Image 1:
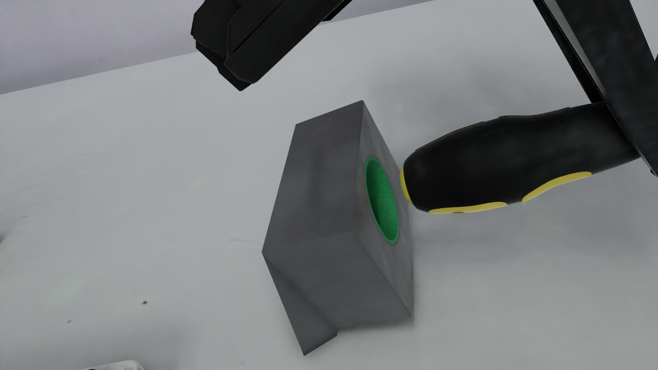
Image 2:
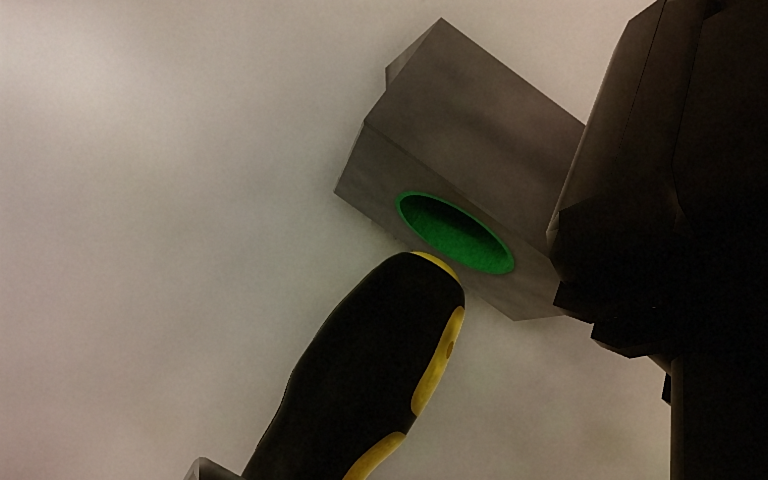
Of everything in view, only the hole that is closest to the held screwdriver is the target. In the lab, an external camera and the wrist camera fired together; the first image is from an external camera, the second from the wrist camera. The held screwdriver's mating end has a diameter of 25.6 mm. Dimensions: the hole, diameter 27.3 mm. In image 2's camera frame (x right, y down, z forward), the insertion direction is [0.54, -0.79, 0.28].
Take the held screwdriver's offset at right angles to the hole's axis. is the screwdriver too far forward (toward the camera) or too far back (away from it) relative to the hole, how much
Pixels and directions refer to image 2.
too far forward, 2.5 mm

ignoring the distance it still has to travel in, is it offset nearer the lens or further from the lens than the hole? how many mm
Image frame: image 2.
nearer the lens, 2.5 mm

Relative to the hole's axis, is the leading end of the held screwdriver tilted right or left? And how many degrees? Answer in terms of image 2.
0 degrees

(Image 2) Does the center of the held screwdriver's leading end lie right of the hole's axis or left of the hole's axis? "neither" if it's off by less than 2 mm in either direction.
neither
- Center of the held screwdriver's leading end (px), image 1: (402, 187)
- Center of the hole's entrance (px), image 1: (382, 199)
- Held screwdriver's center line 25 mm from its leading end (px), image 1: (481, 167)
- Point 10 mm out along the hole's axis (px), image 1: (411, 191)
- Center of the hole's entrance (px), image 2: (452, 234)
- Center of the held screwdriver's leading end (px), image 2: (439, 262)
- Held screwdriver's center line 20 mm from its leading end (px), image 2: (388, 341)
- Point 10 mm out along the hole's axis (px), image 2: (429, 270)
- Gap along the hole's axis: 7.9 mm
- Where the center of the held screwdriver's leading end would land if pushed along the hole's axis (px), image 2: (457, 233)
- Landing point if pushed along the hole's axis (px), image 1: (379, 193)

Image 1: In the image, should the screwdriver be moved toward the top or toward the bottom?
Bottom

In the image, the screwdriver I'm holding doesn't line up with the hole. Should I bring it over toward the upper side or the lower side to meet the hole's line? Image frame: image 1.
lower
